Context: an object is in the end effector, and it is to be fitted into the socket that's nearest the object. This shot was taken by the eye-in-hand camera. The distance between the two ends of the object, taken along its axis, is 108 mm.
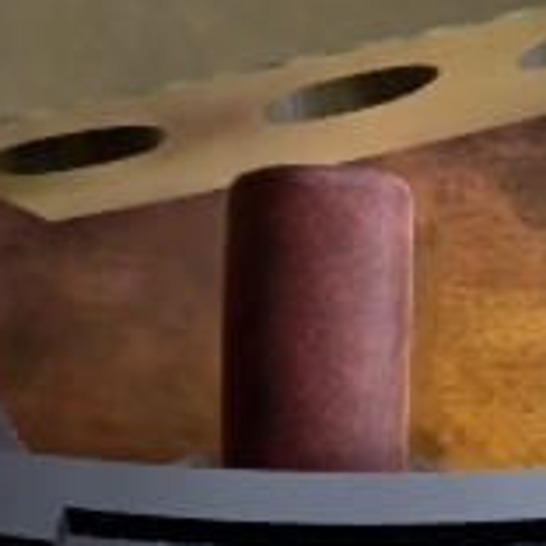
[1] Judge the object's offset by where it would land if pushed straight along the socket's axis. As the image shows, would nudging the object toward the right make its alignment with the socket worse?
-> No
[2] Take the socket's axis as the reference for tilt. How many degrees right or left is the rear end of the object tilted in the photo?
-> 14° left.
